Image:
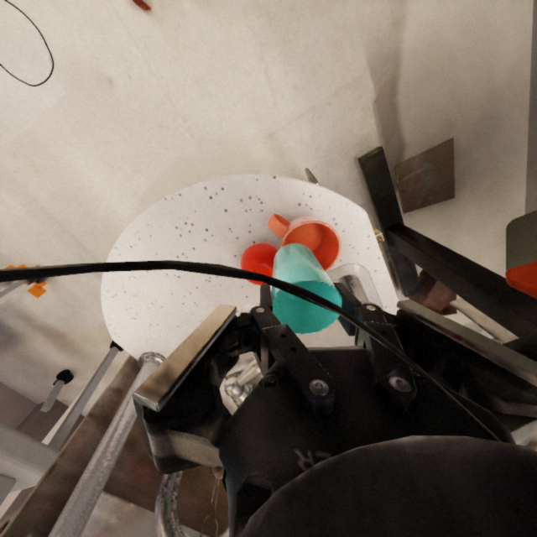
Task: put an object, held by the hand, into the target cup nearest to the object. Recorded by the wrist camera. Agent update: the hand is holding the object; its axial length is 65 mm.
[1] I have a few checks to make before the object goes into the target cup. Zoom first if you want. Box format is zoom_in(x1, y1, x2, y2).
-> zoom_in(190, 170, 360, 340)
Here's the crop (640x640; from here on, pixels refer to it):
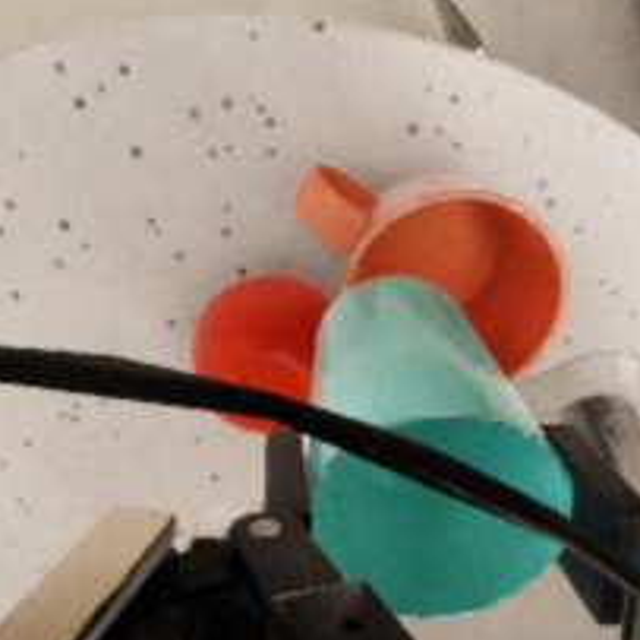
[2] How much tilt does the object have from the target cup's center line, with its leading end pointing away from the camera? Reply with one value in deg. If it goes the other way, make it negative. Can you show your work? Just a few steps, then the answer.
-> If it were straight, the object would be seen about 27° from end-on
It's seen about 31° from end-on
Its back end leans 31 - 27 = 4° farther from the camera, so its leading end points closer to the camera
Final answer: -4
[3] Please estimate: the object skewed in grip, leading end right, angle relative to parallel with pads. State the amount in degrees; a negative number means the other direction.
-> 1
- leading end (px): (391,342)
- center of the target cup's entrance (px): (453,304)
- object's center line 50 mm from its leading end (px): (422,471)
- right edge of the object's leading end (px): (465,319)
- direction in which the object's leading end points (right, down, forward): [-0.02, -0.53, 0.85]
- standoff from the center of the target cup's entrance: 11.1 mm
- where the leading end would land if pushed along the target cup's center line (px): (387,322)
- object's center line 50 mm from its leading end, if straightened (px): (416,458)
